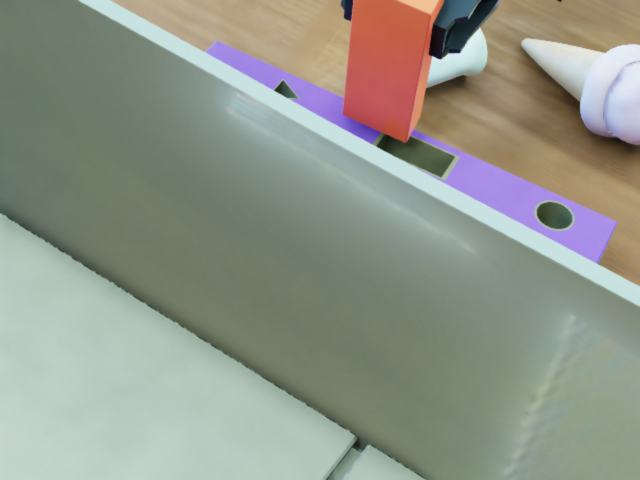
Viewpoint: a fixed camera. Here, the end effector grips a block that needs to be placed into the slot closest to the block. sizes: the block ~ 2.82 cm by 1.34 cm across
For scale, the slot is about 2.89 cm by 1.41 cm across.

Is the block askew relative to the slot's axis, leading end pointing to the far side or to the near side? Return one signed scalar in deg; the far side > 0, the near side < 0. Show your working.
Leading end at (381, 116)
50 mm back along its center line: (391, 46)
If it were straight, that would be at (404, 17)
The difference has a component of 25.9 px to the near side
At about 1.71 px/mm, that's 25.9 / 1.71 = 15.1 mm
Its top leans asin(15.1 / 50) = 18° that way, so its leading end points to the far side
Answer: 18
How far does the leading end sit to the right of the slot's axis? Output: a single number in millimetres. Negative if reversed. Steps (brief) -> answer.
Leading end at (381, 116), slot at (415, 152)
Gap along the axis ≈ 4.1 mm
Pushed straight in, it lands at (379, 123)
Its miss has a component of 41.9 px left
Scale that way ≈ 2.52 px/mm
Offset = 41.9 / 2.52 = 16.6 mm
Answer: -16.6
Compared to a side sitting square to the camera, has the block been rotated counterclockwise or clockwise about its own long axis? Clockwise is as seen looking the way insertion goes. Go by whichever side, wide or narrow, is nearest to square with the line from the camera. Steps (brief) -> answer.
Across its leading end, its midline runs from (349, 102) to (413, 130)
Square to the camera, that would run from (345, 111) to (416, 121)
So it's rolled about 18° clockwise
Answer: Clockwise
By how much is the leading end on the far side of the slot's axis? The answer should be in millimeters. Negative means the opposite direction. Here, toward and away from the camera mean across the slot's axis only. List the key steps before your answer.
Leading end at (381, 116), slot at (415, 152)
Gap along the axis ≈ 4.1 mm
Pushed straight in, it lands at (379, 123)
Its miss has a component of 18.6 px to the far side
Scale that way ≈ 1.71 px/mm
Offset = 18.6 / 1.71 = 10.9 mm
Answer: 10.9
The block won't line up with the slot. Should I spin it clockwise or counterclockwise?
Spin it 2° clockwise.
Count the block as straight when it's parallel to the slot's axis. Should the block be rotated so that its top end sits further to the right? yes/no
yes
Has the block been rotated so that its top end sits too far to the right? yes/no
no
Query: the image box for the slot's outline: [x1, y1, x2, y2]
[375, 127, 455, 177]
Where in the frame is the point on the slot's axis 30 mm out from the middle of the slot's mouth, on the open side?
(430, 95)
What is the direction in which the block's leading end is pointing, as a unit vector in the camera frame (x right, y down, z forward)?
[-0.03, 0.42, 0.91]
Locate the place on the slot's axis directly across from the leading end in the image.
(417, 144)
